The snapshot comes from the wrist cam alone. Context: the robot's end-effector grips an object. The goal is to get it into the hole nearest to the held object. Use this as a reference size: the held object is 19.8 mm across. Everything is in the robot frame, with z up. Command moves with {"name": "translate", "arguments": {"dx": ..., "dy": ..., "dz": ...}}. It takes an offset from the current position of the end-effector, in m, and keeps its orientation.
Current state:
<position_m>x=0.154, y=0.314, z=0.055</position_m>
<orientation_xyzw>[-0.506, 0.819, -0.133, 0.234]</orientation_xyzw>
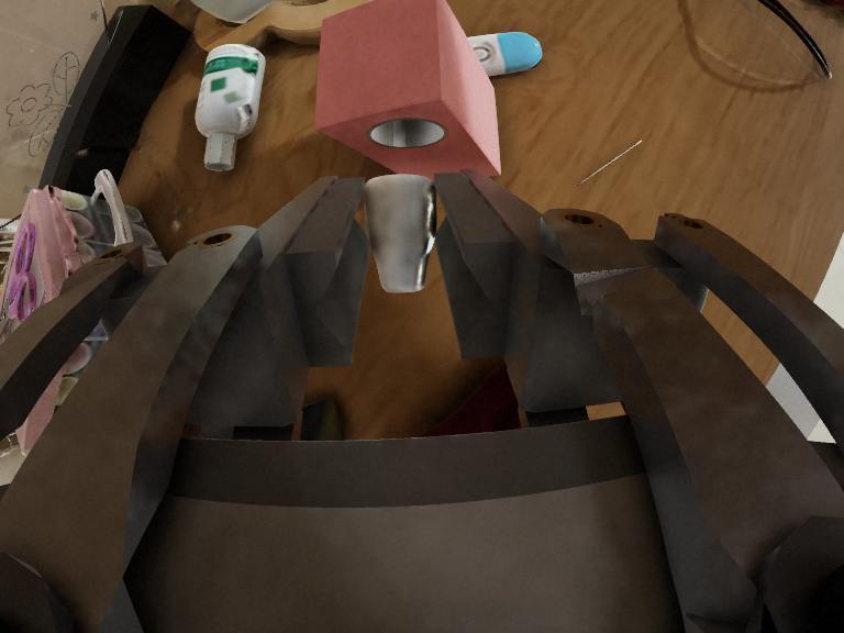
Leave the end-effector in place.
{"name": "translate", "arguments": {"dx": 0.000, "dy": 0.000, "dz": 0.000}}
